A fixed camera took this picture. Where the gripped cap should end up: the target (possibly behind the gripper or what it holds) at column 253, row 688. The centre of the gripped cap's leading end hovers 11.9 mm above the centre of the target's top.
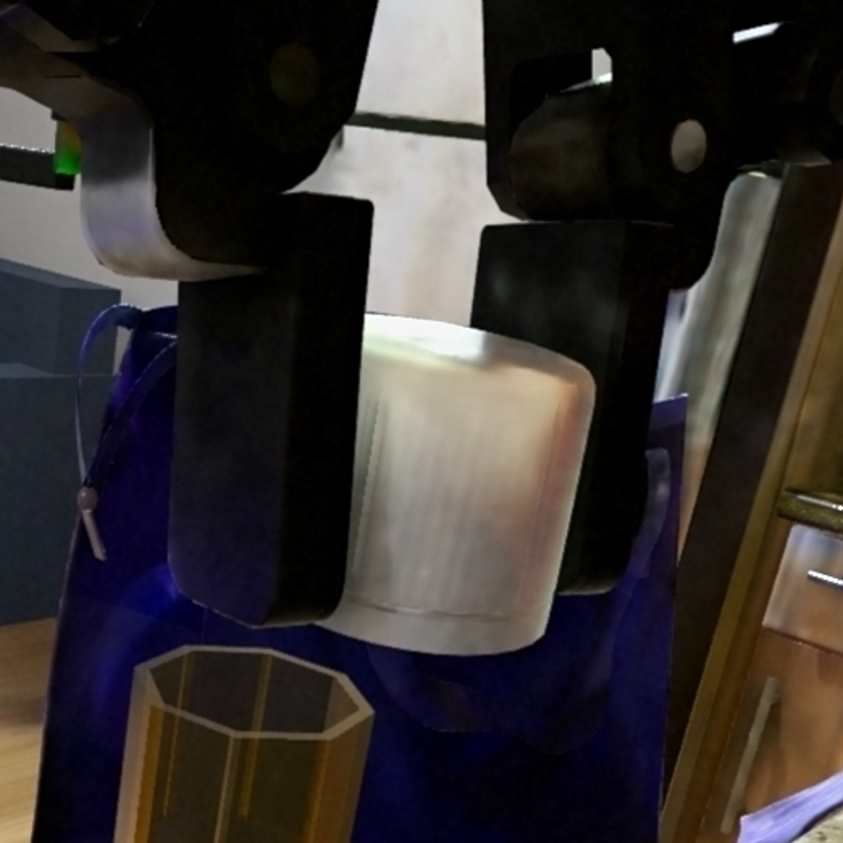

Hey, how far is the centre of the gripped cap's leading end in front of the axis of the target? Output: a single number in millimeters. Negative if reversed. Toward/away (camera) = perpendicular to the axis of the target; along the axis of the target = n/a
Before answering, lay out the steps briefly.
Leading end at (398, 591), target at (253, 688)
Gap along the axis ≈ 11.9 mm
Pushed straight on, it lands at (377, 697)
Its miss has a component of 13.3 px away from the viewer
Scale that way ≈ 3.56 px/mm
Offset = 13.3 / 3.56 = 3.7 mm
Answer: -3.7
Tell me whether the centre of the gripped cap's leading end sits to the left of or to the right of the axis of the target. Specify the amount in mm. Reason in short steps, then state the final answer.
Leading end at (398, 591), target at (253, 688)
Gap along the axis ≈ 11.9 mm
Pushed straight on, it lands at (377, 697)
Its miss has a component of 123.8 px to the right
Scale that way ≈ 9.57 px/mm
Offset = 123.8 / 9.57 = 12.9 mm
Answer: 12.9 mm right
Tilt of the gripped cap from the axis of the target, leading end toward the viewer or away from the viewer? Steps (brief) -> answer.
If it were straight, the gripped cap would be seen about 73° from end-on
It's seen about 70° from end-on
Its upper end leans 73 - 70 = 3° toward the viewer, so its leading end points away from the viewer
Answer: Away
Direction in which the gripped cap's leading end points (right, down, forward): [-0.14, 0.90, 0.41]
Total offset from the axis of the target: 13.5 mm
